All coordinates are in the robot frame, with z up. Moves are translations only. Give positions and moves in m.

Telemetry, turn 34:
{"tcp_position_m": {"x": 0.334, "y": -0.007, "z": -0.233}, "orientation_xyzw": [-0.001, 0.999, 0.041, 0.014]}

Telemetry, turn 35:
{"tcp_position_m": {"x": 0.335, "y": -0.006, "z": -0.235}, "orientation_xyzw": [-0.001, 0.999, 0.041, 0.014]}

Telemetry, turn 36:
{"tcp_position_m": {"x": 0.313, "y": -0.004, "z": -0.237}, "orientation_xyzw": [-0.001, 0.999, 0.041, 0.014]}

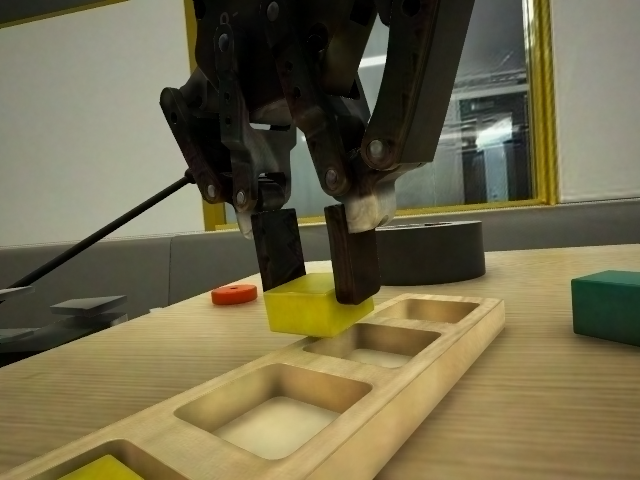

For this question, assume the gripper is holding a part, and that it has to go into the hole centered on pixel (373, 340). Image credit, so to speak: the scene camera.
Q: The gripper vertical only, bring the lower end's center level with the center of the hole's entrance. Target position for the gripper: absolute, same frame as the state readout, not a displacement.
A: {"x": 0.313, "y": -0.004, "z": -0.242}

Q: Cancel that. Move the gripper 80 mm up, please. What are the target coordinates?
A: {"x": 0.313, "y": -0.004, "z": -0.157}
